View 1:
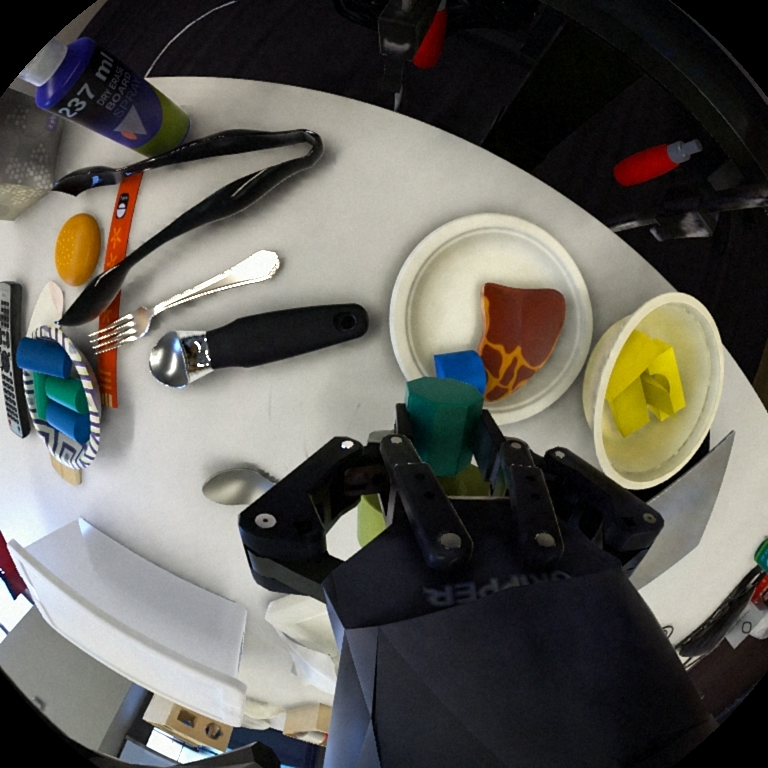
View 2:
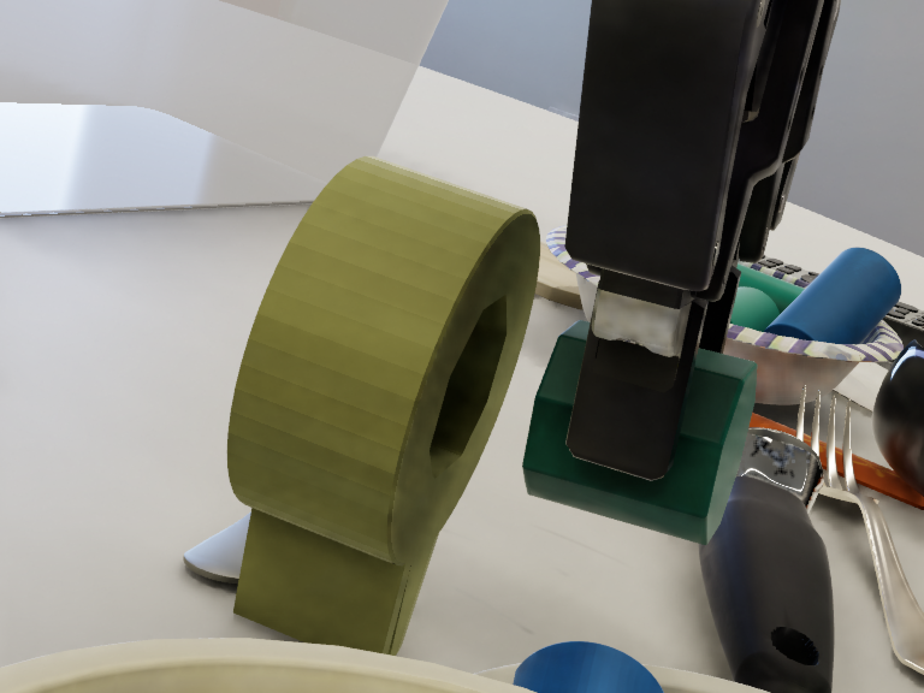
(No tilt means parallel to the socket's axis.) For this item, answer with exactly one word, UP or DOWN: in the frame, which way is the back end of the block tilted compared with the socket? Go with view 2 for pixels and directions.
UP
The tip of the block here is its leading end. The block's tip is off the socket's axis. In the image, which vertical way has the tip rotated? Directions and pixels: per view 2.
Down
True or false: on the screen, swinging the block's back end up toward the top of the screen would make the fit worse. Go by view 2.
True
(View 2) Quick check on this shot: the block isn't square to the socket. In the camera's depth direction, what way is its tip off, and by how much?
Away from the camera, 2°
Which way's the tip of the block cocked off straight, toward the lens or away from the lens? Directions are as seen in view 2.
Away
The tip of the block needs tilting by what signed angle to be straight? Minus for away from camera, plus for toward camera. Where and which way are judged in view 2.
+2°
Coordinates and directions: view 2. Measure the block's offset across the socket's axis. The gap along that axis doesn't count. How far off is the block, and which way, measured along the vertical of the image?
2.2 mm toward the top
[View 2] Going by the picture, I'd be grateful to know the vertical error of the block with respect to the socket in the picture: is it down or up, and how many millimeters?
Up, 2.2 mm
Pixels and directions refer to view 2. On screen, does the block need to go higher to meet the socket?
No
